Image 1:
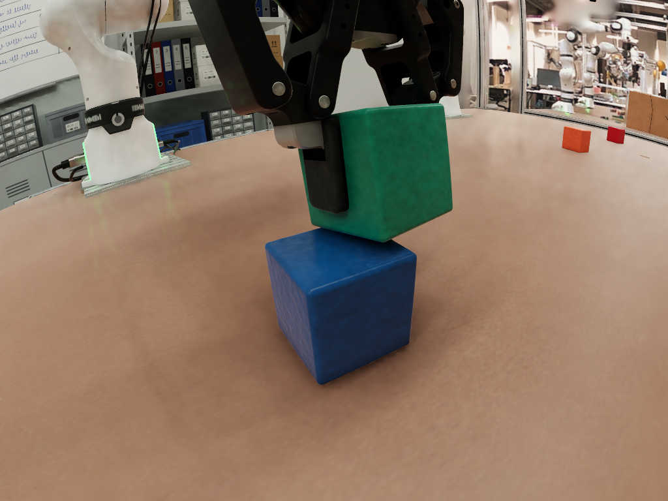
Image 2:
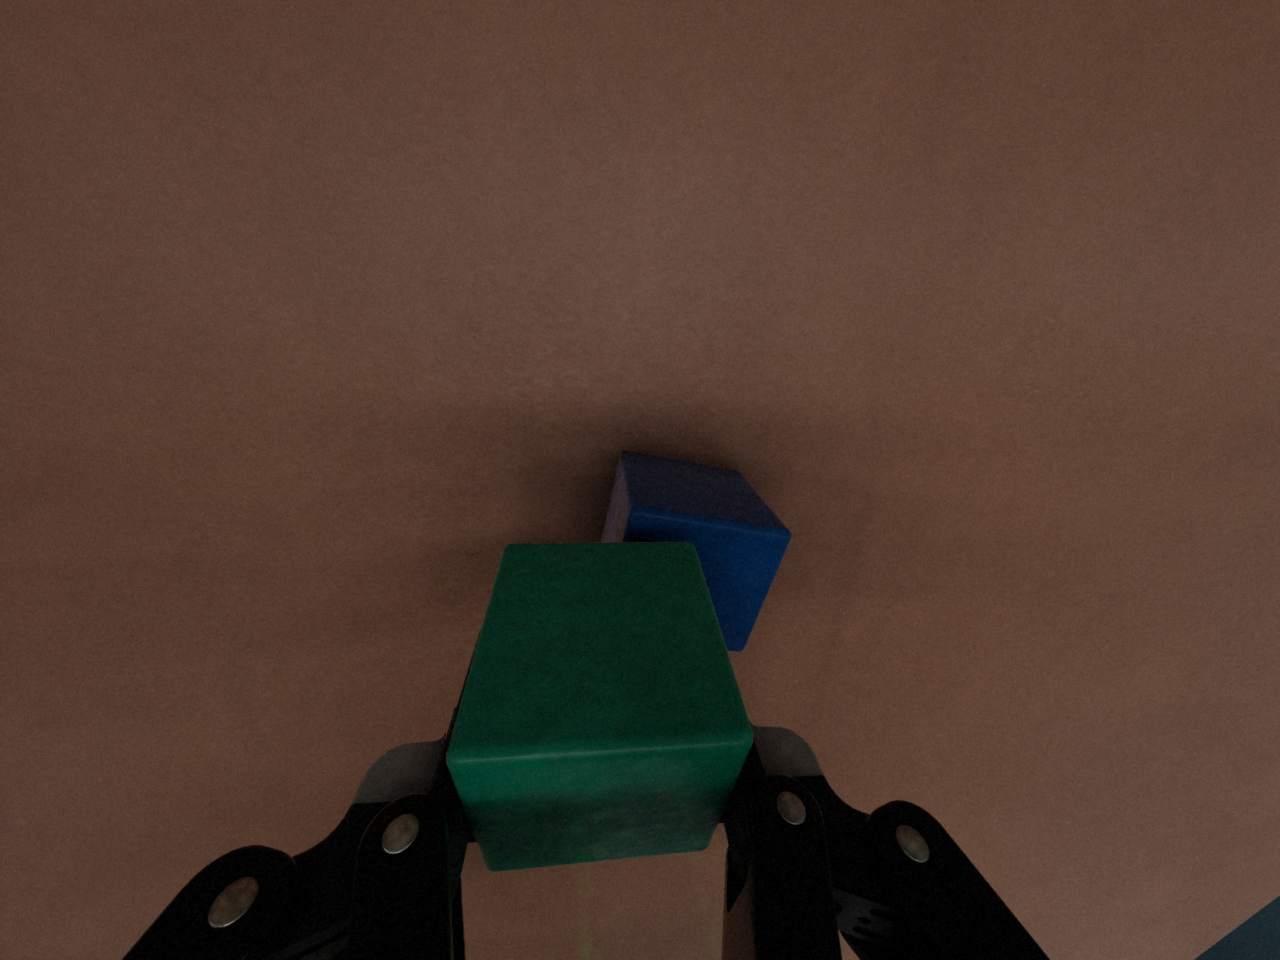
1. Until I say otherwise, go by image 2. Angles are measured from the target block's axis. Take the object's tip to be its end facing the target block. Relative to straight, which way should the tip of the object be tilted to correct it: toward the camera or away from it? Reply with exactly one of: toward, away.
away
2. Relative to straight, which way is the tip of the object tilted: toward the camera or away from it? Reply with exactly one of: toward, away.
toward
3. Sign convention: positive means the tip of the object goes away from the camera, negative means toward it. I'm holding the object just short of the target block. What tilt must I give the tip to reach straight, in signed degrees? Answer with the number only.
9
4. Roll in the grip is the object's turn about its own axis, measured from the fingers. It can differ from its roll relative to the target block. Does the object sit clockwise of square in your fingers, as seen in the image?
No
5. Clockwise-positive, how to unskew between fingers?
+3°
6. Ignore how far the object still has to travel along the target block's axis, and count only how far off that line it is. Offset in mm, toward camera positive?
4.8 mm
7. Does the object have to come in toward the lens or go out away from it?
out
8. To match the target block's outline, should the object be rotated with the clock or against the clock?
with
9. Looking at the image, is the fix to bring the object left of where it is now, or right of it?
The fix is to bring it right.
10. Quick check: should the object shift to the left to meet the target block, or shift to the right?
It should shift to the right.
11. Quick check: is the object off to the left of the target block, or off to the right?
It's off to the left.
